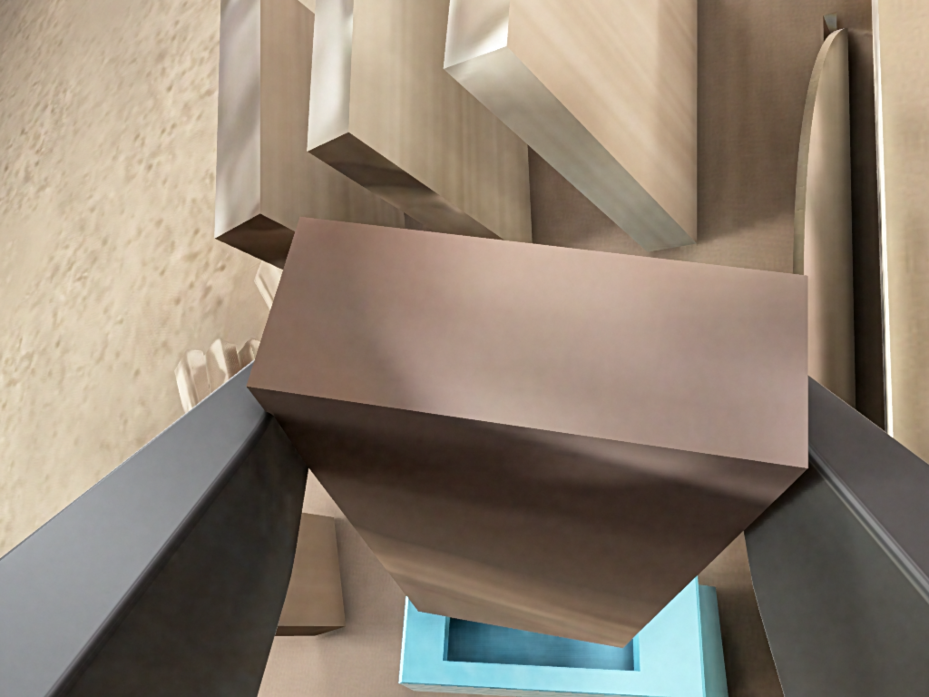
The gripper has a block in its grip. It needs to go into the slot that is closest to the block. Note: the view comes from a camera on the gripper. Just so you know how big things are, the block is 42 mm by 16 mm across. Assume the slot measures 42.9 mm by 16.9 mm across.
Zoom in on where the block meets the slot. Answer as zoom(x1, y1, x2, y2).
zoom(290, 187, 800, 697)
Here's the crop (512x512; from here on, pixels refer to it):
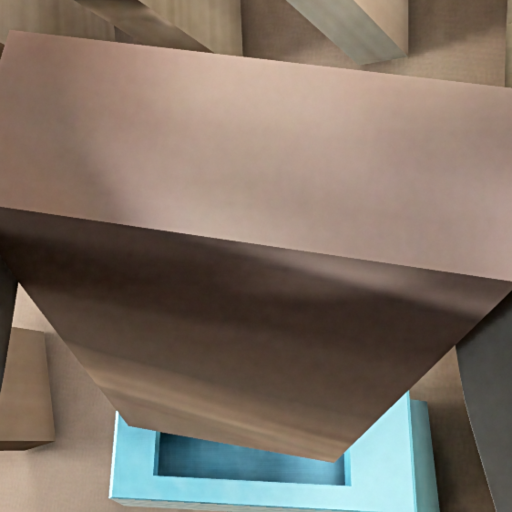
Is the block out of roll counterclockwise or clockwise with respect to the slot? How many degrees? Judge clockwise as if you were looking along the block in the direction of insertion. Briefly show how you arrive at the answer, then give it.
Across its leading end, its midline runs from [136, 387] to [337, 421]
Matched to the slot, that would run from [134, 399] to [338, 408]
So it's rolled about 7° clockwise
Final answer: 7 degrees clockwise
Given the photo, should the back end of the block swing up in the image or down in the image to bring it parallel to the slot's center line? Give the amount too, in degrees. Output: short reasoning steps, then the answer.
Leading end at [235, 404]
50 mm back along its center line: [236, 347]
If it were straight, that would be at [234, 347]
The difference has a component of 0.1 px up in the image
At about 6.56 px/mm, that's 0.1 / 6.56 = 0.0 mm
Its back end leans asin(0.0 / 50) = 0° that way
Final answer: 0 degrees
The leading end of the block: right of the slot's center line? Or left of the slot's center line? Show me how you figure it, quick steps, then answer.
Leading end at [235, 404], slot at [251, 440]
Gap along the axis ≈ 16.3 mm
Pushed straight in, it lands at [235, 416]
Its miss has a component of 15.6 px left
Scale that way ≈ 4.5 px/mm
Offset = 15.6 / 4.5 = 3.5 mm
Final answer: left
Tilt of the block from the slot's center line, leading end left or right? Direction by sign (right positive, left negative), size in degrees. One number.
0
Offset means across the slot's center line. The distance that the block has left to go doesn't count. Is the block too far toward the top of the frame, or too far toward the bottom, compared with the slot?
Too far toward the top
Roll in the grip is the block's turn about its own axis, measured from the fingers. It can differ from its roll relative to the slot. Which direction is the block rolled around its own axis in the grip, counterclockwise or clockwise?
clockwise
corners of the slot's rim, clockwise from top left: [157, 396], [348, 405], [351, 486], [152, 475]
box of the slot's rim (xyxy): [152, 396, 351, 486]
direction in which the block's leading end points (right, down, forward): [0.06, 0.44, 0.90]
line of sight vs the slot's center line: 7 degrees
